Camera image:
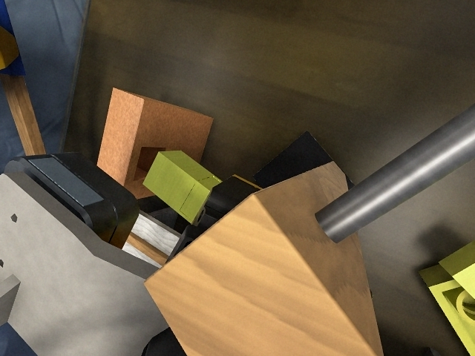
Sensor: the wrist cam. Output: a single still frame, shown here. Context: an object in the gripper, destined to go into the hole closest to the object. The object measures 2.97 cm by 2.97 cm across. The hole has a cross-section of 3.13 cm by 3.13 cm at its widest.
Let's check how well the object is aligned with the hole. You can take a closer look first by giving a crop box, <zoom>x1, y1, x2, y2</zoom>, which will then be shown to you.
<zoom>60, 80, 220, 240</zoom>
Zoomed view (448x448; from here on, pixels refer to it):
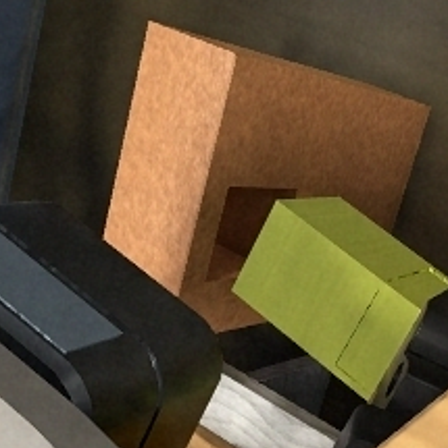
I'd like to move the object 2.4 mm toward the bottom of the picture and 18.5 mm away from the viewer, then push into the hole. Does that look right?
No. Swing the object's tail end 11° toward the top of the picture and 8° toward the viewer, pivoting on its leading end. Then make that move, and slide it straight in.
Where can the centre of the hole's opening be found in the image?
(253, 233)
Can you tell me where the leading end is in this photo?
(287, 241)
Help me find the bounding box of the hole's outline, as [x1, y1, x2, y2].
[204, 186, 297, 282]
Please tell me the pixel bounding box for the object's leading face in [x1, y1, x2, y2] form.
[231, 196, 339, 290]
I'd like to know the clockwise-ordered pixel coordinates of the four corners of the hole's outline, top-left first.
(228, 186), (297, 188), (274, 273), (204, 282)
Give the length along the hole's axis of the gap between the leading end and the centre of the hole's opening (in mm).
26.3 mm
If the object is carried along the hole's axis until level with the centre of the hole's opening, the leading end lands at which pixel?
(220, 208)
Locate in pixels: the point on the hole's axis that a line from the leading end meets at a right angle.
(316, 264)
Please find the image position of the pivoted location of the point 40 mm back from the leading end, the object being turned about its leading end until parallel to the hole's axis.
(401, 296)
